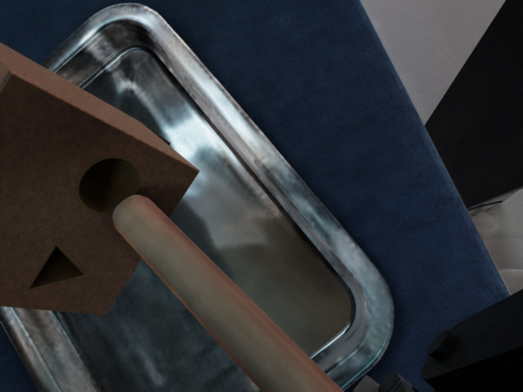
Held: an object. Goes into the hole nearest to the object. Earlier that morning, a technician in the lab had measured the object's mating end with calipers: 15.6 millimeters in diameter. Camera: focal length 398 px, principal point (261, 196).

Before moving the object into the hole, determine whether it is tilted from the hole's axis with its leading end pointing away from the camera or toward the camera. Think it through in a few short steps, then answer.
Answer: Leading end at (126, 206)
50 mm back along its center line: (216, 300)
If it were straight, that would be at (197, 292)
The difference has a component of 23.3 px away from the camera
At about 1.95 px/mm, that's 23.3 / 1.95 = 11.9 mm
Its rear end leans asin(11.9 / 50) = 14° that way, so its leading end points toward the camera
Answer: toward
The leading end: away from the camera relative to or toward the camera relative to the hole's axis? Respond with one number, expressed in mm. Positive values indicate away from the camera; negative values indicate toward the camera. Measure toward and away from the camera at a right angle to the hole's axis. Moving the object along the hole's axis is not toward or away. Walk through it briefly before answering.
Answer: Leading end at (126, 206), hole at (110, 185)
Gap along the axis ≈ 4.9 mm
Pushed straight in, it lands at (121, 200)
Its miss has a component of 17.9 px away from the camera
Scale that way ≈ 2.28 px/mm
Offset = 17.9 / 2.28 = 7.9 mm
Answer: 7.9
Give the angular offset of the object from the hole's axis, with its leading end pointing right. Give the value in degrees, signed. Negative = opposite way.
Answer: -3
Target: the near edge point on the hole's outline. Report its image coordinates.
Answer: (93, 164)
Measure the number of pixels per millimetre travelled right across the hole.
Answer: 2.9
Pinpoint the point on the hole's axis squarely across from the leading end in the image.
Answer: (115, 192)
